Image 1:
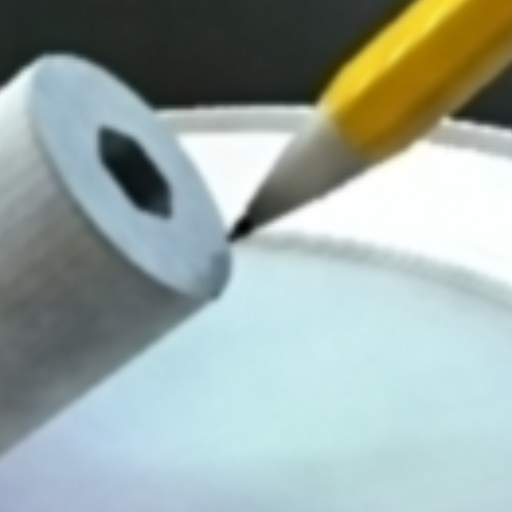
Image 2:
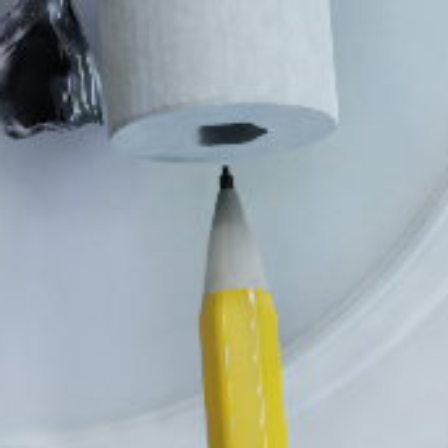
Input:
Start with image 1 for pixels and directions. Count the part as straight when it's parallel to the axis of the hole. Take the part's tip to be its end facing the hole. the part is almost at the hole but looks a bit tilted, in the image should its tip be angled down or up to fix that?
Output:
its tip should be angled up.
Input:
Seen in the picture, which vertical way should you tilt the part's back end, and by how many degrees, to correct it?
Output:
Down, 5°
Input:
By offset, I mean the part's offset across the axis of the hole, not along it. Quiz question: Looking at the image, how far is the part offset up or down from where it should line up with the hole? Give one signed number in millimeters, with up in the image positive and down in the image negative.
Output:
-8.1 mm
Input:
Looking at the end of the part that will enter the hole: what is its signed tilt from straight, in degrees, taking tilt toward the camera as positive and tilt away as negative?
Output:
-3°
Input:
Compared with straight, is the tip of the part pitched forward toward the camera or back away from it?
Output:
The tip is pitched back away from the camera.
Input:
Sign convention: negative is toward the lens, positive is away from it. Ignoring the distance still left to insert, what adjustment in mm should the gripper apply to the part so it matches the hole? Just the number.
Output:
-5.0
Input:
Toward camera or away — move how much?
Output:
5.0 mm toward the camera.
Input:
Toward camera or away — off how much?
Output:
5.0 mm away from the camera.
